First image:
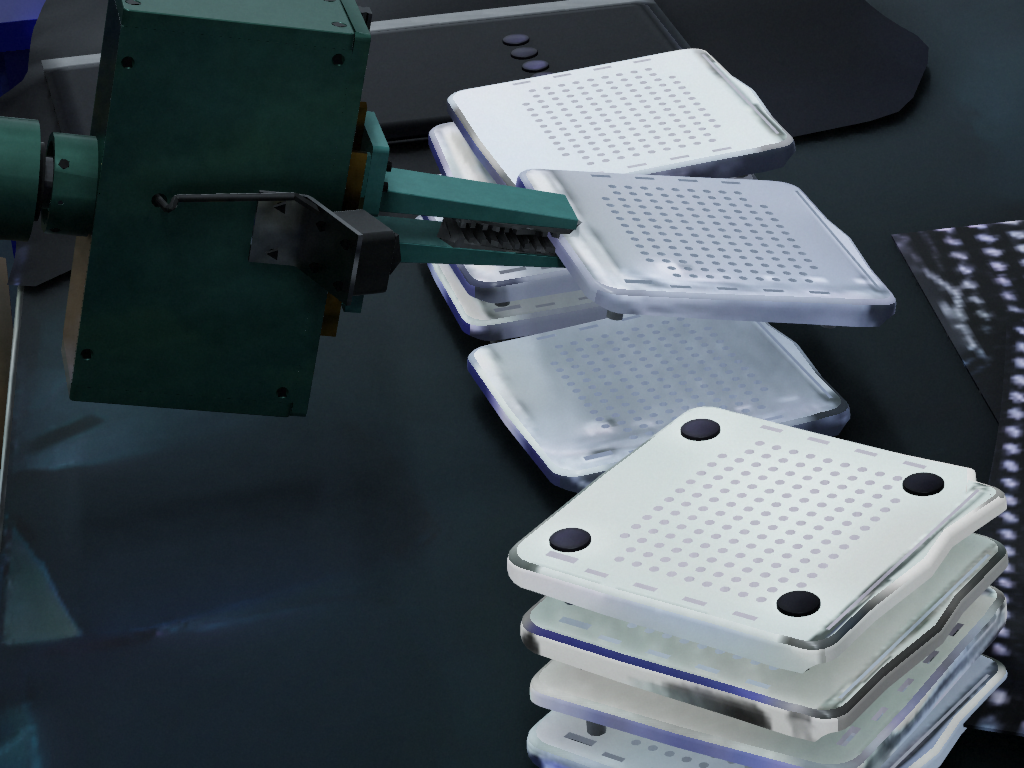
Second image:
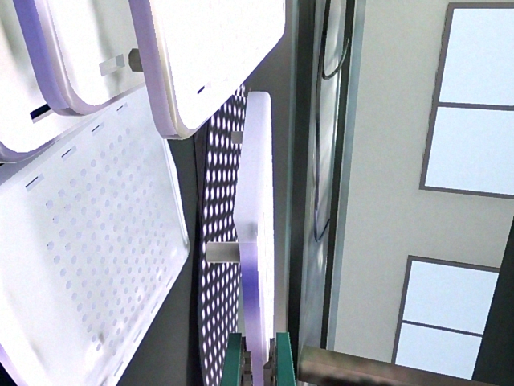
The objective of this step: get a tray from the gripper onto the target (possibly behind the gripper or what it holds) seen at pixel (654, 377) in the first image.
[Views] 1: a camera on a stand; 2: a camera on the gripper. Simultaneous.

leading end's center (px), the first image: (689, 276)
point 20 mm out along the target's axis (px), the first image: (651, 331)
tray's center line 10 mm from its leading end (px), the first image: (693, 251)
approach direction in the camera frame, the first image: [0.08, 0.88, 0.46]
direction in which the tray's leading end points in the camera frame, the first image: [-0.16, 0.90, 0.41]
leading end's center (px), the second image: (229, 260)
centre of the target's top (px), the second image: (119, 247)
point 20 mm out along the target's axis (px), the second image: (161, 254)
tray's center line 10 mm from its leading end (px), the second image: (252, 260)
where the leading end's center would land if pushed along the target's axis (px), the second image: (139, 246)
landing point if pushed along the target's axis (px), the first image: (695, 381)
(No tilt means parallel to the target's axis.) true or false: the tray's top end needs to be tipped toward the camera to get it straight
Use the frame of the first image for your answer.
true
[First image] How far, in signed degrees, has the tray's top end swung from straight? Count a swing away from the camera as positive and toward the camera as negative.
+3°
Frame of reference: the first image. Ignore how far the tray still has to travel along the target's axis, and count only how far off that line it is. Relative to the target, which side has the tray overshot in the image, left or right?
Right
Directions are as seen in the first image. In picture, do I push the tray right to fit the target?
No
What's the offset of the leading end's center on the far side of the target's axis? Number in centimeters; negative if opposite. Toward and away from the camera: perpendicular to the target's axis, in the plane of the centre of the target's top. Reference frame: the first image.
-0.59
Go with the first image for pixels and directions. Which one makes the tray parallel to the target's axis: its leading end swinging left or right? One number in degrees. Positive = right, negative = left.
13
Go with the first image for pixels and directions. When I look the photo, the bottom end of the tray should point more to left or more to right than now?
right
